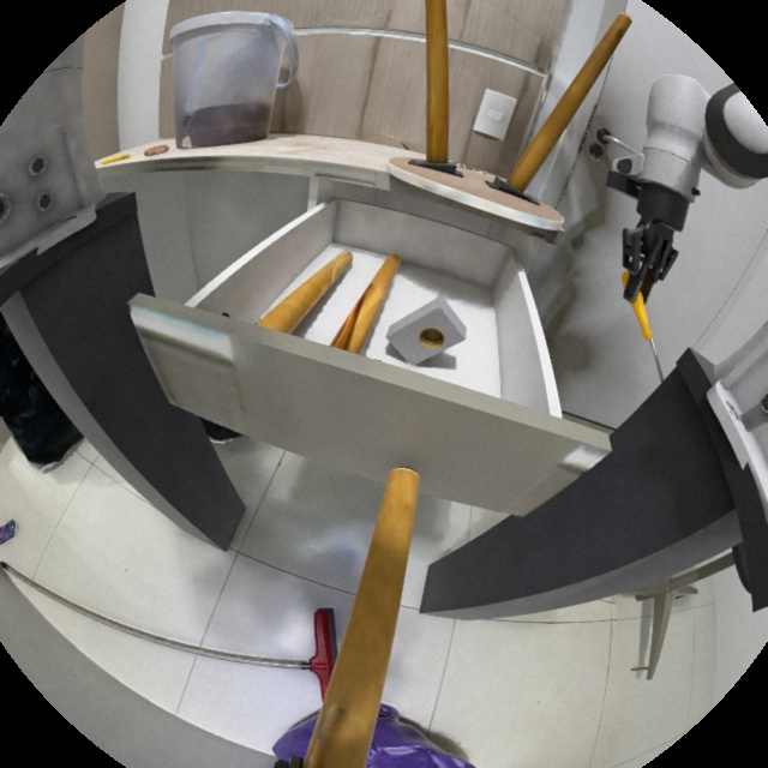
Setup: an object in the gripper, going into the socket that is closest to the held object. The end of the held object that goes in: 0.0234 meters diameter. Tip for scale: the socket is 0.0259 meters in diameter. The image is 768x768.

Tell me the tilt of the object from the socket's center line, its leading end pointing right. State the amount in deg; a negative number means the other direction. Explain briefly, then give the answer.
Leading end at (405, 471)
50 mm back along its center line: (393, 530)
If it were straight, that would be at (391, 532)
The difference has a component of 1.4 px right
At about 1.49 px/mm, that's 1.4 / 1.49 = 0.9 mm
Its tail end leans asin(0.9 / 50) = 1° that way, so its leading end points left
Answer: -1

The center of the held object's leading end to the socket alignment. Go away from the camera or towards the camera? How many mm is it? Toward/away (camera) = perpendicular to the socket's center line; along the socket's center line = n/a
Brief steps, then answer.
Leading end at (405, 471), socket at (431, 338)
Gap along the axis ≈ 148.7 mm
Pushed straight in, it lands at (429, 348)
Its miss has a component of 9.5 px away from the camera
Scale that way ≈ 0.75 px/mm
Offset = 9.5 / 0.75 = 12.7 mm
Answer: Towards, 12.7 mm

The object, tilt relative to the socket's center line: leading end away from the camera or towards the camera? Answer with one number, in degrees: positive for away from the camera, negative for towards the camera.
6
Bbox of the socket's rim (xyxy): [419, 328, 444, 348]
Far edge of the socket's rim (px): (429, 348)
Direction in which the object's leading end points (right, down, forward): [0.19, -0.63, 0.75]
